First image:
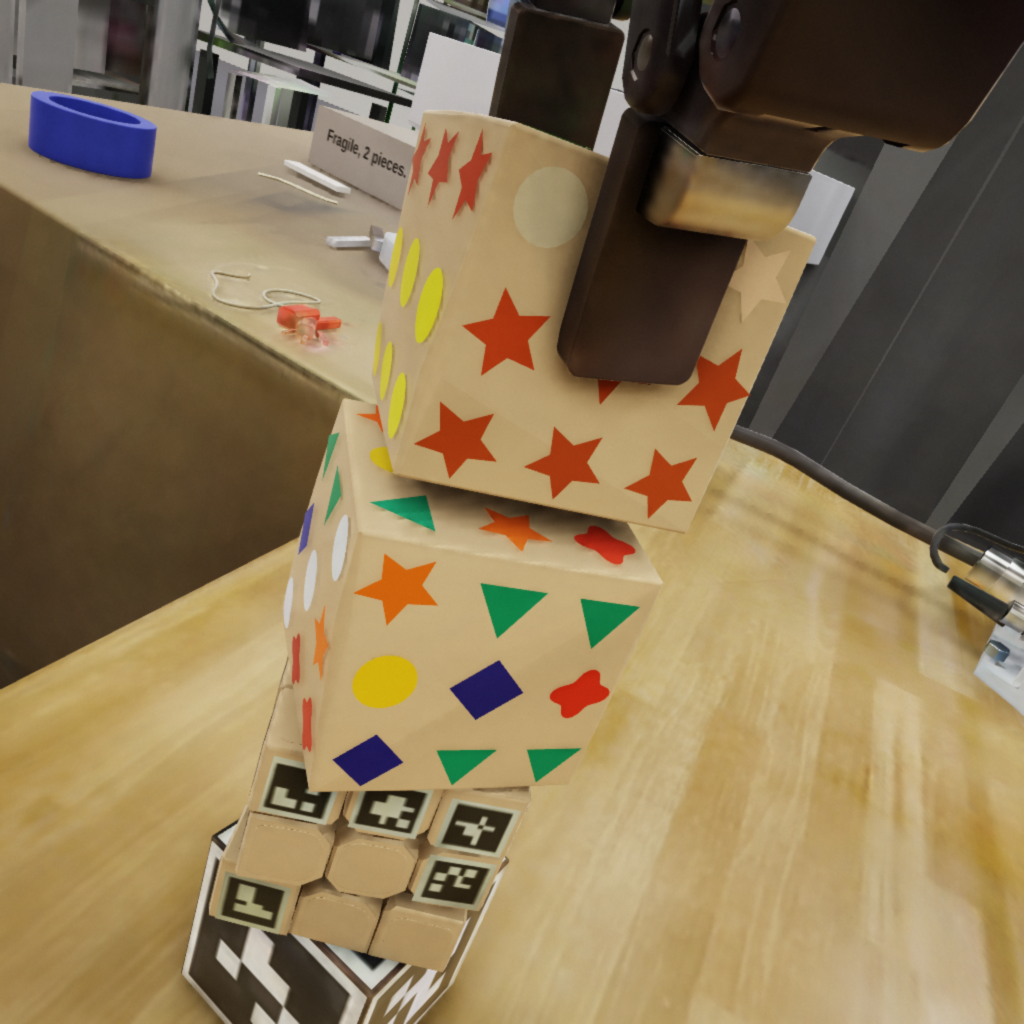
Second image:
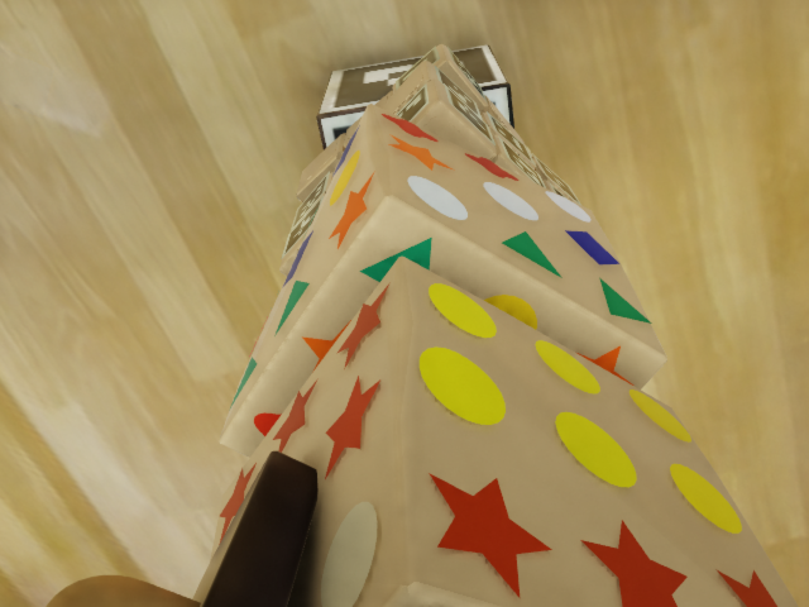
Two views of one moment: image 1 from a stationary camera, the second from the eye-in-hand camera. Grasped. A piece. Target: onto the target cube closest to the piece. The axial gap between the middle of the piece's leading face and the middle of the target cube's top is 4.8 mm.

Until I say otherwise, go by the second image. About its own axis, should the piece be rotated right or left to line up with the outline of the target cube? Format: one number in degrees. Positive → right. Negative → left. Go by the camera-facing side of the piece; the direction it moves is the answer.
-1.1

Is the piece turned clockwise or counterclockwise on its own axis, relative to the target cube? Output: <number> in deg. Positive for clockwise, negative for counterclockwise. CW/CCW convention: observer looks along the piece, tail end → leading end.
1.1

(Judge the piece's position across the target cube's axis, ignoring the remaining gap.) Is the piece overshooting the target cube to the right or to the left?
right

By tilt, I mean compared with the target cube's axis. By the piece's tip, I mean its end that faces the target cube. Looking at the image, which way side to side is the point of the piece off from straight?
Left

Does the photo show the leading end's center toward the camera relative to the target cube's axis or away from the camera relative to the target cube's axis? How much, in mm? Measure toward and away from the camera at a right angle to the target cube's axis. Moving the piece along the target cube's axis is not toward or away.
5.2 mm away

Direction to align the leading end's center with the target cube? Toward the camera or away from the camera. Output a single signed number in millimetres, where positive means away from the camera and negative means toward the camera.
-5.2

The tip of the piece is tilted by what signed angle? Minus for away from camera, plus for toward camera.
+3.1°

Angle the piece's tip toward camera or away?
away
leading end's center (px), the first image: [513, 451]
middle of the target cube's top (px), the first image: [492, 477]
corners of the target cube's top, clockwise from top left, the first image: [344, 392], [580, 443], [668, 579], [360, 529]
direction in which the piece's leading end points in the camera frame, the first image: [-0.30, 0.88, 0.36]
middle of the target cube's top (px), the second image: [436, 407]
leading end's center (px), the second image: [445, 448]
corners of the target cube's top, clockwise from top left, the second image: [383, 192], [672, 364], [477, 568], [214, 448]
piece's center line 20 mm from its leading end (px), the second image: [460, 541]
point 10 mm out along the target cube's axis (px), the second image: [439, 445]
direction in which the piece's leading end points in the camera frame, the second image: [-0.07, -0.53, 0.85]
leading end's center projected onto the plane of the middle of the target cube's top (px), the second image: [443, 431]
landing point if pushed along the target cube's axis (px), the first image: [505, 472]
